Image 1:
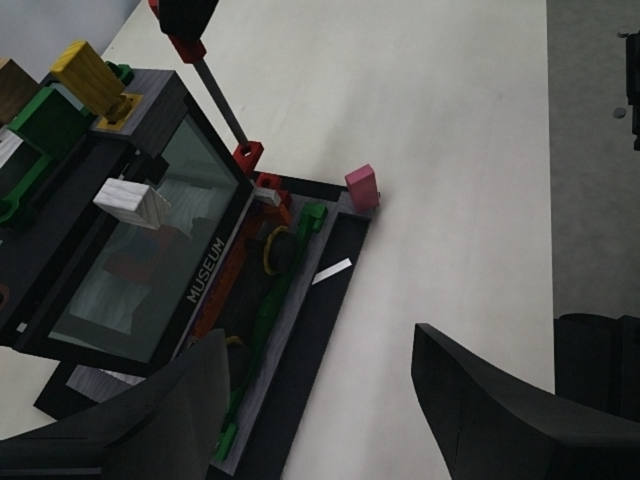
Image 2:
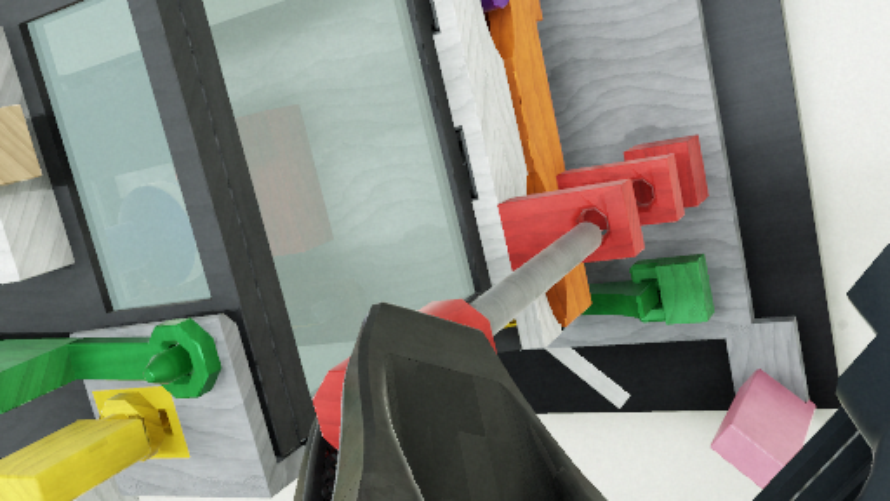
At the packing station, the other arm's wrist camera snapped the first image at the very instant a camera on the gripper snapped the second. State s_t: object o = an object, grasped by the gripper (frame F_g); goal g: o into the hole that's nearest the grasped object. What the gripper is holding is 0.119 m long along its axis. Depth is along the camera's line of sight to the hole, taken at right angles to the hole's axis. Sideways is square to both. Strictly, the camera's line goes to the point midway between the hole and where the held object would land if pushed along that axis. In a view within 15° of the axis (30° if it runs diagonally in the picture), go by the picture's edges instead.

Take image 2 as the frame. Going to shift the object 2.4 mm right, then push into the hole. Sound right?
No. That move goes the wrong way. Shift the object 2.4 mm left. Then push it straight in.
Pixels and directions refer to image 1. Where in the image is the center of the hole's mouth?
(245, 150)
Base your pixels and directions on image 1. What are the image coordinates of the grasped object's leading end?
(245, 146)
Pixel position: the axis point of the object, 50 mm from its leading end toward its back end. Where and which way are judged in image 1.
(218, 97)
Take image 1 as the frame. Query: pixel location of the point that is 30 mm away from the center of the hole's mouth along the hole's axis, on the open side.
(229, 124)
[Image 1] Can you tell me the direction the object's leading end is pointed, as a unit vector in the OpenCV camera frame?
[0.22, 0.47, 0.86]
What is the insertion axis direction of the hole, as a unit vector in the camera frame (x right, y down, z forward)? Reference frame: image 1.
[0.23, 0.46, 0.86]
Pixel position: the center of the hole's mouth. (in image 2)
(589, 226)
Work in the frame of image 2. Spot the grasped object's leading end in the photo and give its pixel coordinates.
(594, 230)
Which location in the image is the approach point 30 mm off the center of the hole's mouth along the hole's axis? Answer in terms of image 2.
(548, 254)
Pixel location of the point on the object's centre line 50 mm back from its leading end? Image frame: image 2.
(523, 286)
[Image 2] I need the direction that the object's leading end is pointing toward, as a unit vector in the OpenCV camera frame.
[0.46, -0.27, 0.85]
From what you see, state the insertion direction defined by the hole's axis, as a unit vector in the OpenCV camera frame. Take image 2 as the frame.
[0.47, -0.25, 0.85]
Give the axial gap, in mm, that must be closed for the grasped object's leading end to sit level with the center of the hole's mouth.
2.9 mm
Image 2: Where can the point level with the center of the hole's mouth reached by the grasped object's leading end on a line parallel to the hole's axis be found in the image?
(598, 228)
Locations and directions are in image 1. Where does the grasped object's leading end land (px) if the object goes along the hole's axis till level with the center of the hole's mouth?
(247, 148)
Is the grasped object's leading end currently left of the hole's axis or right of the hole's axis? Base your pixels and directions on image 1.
right
